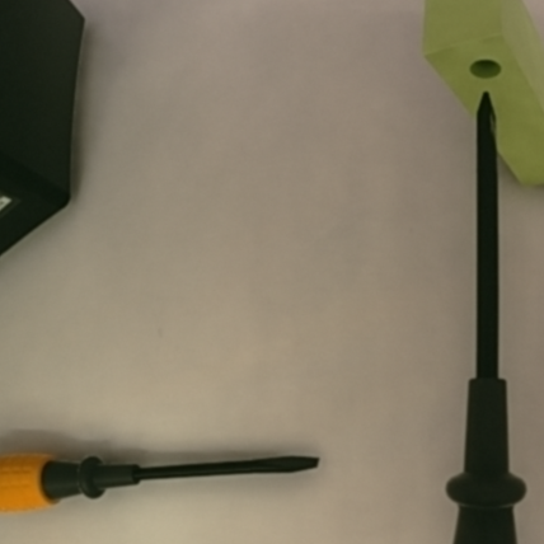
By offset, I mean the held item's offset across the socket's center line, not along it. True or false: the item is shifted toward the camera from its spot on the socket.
False
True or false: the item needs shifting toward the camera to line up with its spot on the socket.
True
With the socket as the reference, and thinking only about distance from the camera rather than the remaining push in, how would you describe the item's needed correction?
Closer to the camera
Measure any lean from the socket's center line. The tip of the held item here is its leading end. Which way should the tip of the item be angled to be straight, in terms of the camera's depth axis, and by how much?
Away from the camera, 2.8°
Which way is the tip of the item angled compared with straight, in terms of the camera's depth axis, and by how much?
Toward the camera, 2.8°
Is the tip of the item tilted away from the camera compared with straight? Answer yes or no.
no
